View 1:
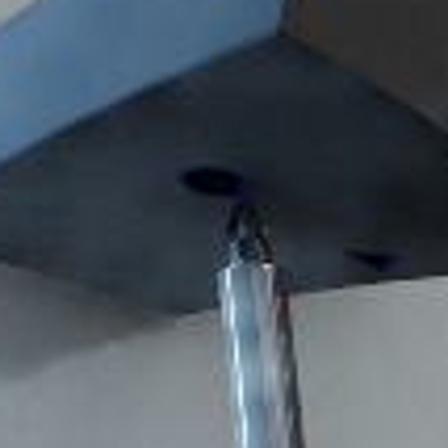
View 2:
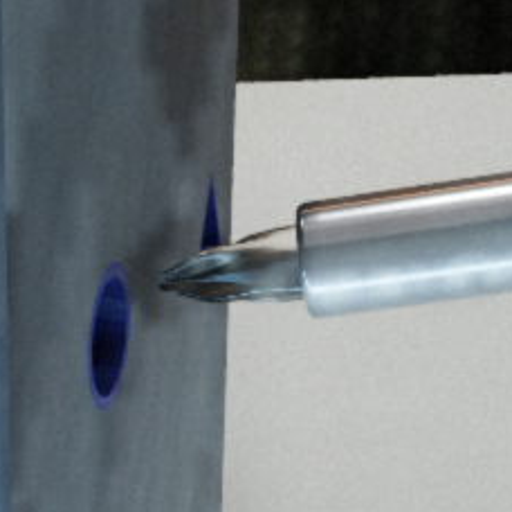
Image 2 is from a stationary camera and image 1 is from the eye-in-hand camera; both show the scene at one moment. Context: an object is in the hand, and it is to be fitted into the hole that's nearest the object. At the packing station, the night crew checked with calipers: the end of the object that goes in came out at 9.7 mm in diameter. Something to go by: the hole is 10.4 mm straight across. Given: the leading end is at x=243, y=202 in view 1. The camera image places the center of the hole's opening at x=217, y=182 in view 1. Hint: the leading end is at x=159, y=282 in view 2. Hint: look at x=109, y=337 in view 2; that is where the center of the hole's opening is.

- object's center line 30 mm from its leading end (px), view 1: x=263, y=378
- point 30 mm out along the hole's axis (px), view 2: x=464, y=371
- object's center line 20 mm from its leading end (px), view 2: x=397, y=248
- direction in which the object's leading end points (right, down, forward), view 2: [-0.97, 0.10, 0.22]
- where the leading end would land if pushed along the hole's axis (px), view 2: x=116, y=278
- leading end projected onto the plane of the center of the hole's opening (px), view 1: x=246, y=181
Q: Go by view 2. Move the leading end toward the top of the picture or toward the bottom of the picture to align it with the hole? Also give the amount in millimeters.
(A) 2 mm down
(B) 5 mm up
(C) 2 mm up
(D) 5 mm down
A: D
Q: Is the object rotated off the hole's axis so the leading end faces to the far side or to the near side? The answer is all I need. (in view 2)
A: near side
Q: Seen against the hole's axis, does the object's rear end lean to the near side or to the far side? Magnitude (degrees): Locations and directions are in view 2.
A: far side, 5°
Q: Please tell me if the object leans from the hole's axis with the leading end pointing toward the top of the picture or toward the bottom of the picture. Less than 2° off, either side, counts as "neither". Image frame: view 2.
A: down
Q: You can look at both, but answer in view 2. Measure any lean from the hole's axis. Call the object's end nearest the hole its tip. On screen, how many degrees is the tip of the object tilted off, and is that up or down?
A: 13°, down
